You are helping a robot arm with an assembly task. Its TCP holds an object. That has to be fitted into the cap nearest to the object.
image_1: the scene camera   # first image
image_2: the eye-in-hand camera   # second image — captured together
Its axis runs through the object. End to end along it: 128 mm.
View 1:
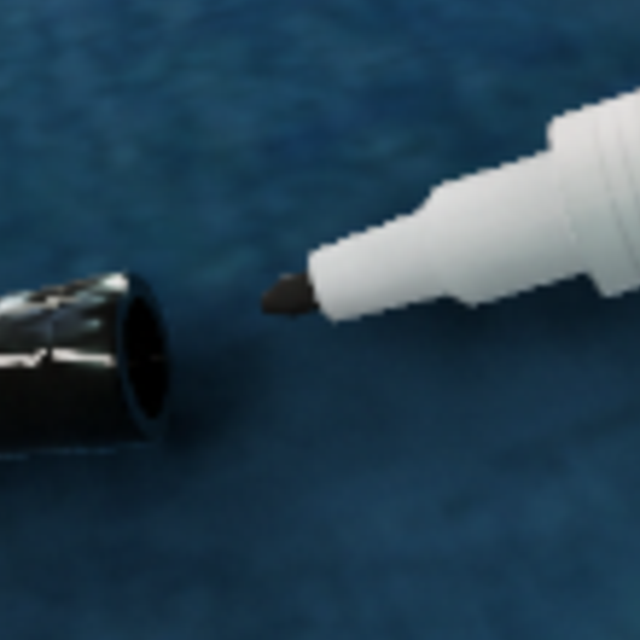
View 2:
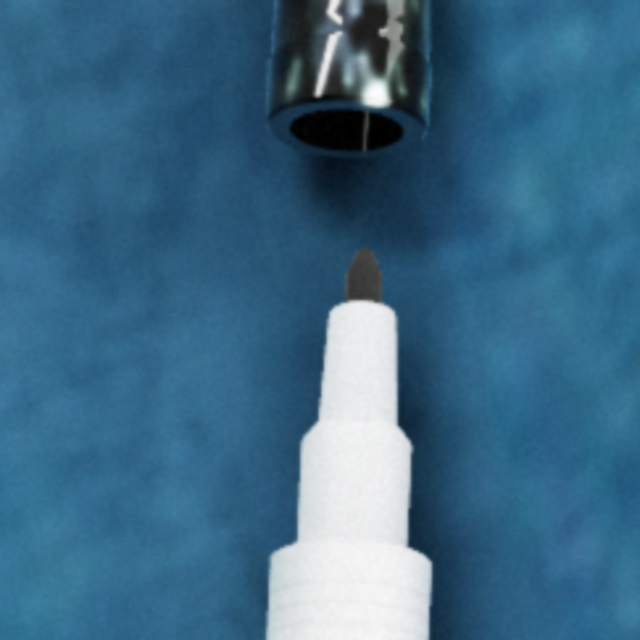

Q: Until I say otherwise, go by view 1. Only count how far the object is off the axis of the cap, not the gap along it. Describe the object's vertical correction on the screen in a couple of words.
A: Move it down

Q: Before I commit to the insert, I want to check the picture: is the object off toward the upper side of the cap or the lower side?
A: It's off toward the upper side in the picture.

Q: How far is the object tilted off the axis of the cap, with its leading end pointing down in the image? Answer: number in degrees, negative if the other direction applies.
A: 8.1

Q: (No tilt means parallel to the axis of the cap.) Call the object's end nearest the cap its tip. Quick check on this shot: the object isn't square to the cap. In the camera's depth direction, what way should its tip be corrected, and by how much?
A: Toward the camera, 8.0°
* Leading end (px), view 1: [262, 305]
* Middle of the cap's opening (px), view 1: [145, 357]
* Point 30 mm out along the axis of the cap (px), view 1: [459, 312]
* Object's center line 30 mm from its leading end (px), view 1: [564, 212]
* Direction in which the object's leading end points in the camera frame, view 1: [-0.93, 0.28, 0.22]
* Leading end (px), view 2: [365, 251]
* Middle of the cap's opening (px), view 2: [346, 130]
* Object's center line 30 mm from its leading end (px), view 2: [351, 547]
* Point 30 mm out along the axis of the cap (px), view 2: [332, 444]
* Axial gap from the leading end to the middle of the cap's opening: 1.17 cm
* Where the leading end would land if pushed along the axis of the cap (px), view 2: [371, 124]
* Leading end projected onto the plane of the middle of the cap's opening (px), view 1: [142, 323]
